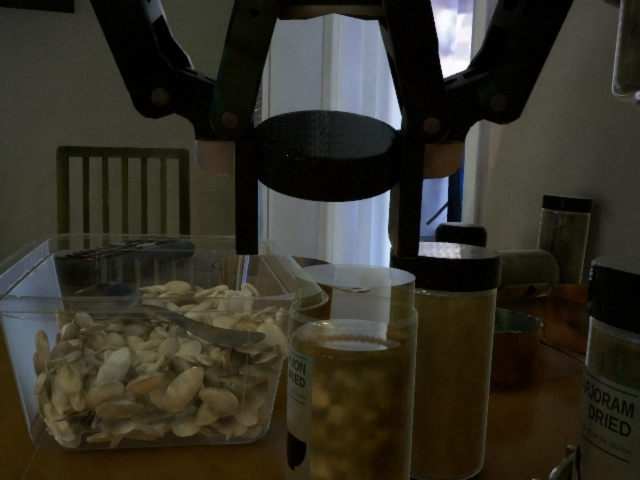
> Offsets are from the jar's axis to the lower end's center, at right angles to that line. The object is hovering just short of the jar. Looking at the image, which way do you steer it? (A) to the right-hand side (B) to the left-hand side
A
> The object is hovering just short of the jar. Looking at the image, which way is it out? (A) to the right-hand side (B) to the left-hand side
B
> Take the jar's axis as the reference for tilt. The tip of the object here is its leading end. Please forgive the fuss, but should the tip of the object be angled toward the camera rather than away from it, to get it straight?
Yes
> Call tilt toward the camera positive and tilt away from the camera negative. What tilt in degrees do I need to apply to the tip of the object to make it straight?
+20°
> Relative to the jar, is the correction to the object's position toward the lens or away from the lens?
Away from the lens
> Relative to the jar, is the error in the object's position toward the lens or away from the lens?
Toward the lens
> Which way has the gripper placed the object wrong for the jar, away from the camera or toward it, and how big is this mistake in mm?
Toward the camera, 9.7 mm.
